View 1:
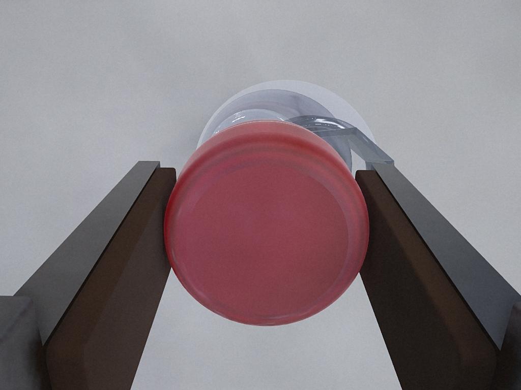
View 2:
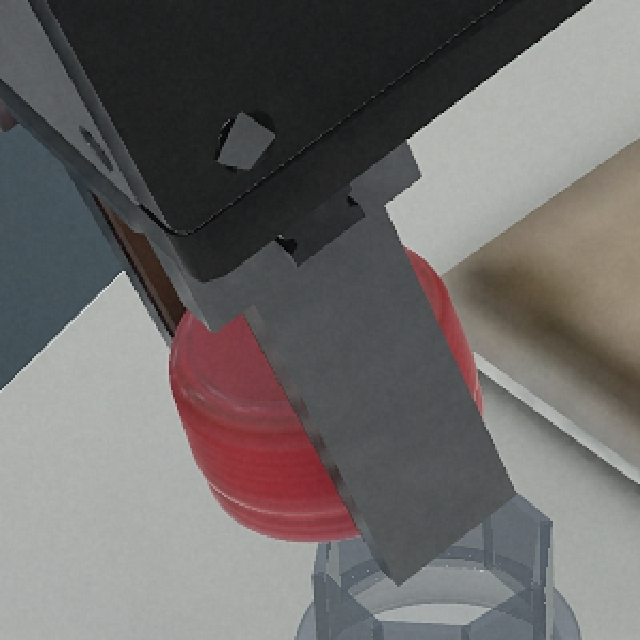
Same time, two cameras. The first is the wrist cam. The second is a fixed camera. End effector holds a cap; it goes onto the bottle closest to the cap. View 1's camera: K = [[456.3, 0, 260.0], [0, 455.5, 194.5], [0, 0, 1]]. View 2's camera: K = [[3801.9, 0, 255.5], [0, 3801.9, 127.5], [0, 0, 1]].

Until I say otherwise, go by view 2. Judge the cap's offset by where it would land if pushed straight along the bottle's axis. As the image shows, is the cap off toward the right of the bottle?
No

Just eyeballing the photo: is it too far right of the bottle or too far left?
It's too far left.

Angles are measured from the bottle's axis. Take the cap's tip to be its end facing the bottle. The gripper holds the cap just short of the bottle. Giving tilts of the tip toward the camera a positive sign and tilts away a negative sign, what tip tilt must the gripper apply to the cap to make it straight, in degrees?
+2°

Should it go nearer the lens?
Yes

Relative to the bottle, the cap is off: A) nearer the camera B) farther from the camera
B

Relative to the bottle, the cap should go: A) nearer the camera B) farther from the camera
A

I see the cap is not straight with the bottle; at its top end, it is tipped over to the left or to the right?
It is tipped to the left.

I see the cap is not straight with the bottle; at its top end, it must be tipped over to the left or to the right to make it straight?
It must be tipped to the right.
